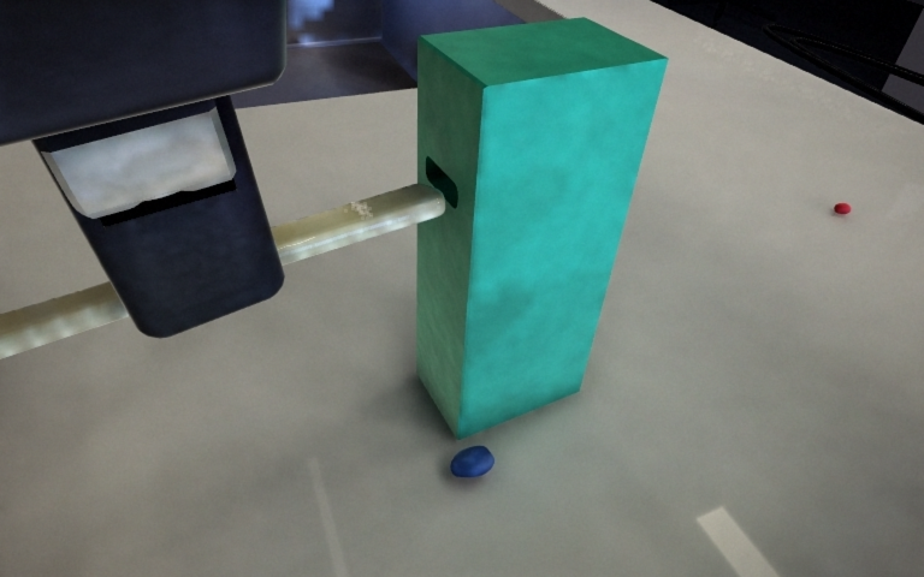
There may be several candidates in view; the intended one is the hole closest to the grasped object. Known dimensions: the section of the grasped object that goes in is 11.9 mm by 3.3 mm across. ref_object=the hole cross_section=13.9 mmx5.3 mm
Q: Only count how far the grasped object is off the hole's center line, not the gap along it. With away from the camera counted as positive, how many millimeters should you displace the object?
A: 1.4 mm

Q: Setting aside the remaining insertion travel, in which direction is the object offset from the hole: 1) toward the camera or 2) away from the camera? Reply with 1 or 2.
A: 1

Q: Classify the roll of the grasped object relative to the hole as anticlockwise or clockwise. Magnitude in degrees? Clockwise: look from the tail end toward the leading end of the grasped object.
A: 12.1 degrees anticlockwise

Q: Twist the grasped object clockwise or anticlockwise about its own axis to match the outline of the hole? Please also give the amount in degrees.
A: 12.1 degrees clockwise
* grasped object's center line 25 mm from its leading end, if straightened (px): [308, 224]

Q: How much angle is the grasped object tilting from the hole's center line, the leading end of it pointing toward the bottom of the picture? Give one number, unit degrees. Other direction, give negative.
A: -4.0

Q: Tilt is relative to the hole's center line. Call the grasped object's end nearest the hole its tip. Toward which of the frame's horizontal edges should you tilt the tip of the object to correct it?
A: Toward the bottom edge

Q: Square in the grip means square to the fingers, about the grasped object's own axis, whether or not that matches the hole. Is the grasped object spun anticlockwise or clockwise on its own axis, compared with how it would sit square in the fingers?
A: anticlockwise

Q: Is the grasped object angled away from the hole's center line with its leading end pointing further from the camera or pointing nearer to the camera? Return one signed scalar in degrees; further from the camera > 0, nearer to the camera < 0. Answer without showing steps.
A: -0.9

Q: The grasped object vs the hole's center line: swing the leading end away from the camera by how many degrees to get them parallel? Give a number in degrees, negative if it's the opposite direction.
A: +0.9
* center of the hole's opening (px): [441, 181]
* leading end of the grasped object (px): [440, 194]
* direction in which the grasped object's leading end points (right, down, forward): [0.87, -0.33, 0.36]
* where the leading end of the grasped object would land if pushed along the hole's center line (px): [446, 193]
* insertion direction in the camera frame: [0.89, -0.26, 0.38]
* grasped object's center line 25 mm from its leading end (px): [311, 234]
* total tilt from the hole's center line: 4.1 degrees
